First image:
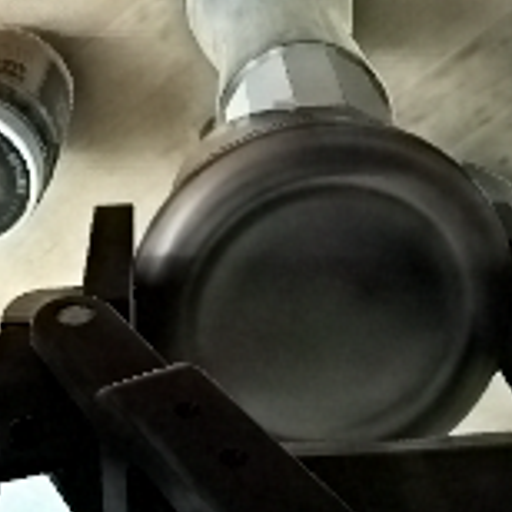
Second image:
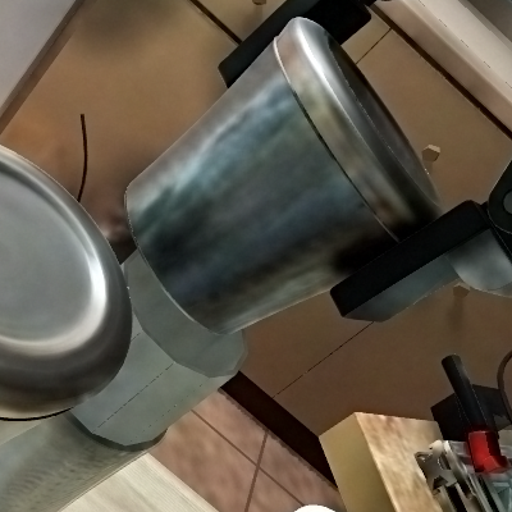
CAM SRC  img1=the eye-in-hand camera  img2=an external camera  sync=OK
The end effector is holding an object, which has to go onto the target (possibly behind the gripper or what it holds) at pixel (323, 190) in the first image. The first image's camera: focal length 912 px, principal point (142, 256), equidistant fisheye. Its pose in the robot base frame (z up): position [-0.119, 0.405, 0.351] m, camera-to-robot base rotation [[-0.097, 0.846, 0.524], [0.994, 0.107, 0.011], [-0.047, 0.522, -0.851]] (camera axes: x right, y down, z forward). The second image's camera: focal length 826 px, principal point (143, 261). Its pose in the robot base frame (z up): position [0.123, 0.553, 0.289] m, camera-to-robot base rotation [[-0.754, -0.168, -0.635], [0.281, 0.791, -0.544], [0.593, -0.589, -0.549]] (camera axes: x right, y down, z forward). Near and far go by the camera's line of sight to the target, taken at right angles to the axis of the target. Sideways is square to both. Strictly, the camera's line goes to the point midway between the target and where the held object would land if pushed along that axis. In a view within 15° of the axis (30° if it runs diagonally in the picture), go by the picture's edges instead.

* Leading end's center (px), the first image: (276, 217)
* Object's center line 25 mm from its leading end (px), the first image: (295, 253)
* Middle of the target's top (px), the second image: (187, 308)
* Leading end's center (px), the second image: (183, 256)
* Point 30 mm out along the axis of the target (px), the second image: (262, 241)
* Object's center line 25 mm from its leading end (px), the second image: (259, 205)
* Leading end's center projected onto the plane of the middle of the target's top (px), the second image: (164, 273)
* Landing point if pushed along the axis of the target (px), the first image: (273, 199)
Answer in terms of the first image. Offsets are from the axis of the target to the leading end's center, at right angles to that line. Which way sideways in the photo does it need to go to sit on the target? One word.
right
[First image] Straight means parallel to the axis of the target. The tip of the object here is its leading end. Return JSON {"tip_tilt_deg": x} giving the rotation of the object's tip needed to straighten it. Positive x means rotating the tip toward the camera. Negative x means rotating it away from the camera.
{"tip_tilt_deg": 12}
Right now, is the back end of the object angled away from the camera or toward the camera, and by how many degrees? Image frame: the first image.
Toward the camera, 12 degrees
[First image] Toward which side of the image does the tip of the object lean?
Left
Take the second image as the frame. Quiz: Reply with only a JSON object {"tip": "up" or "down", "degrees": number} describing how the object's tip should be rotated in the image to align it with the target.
{"tip": "down", "degrees": 9}
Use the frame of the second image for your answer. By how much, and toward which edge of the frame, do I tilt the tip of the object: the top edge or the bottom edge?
9° toward the bottom edge
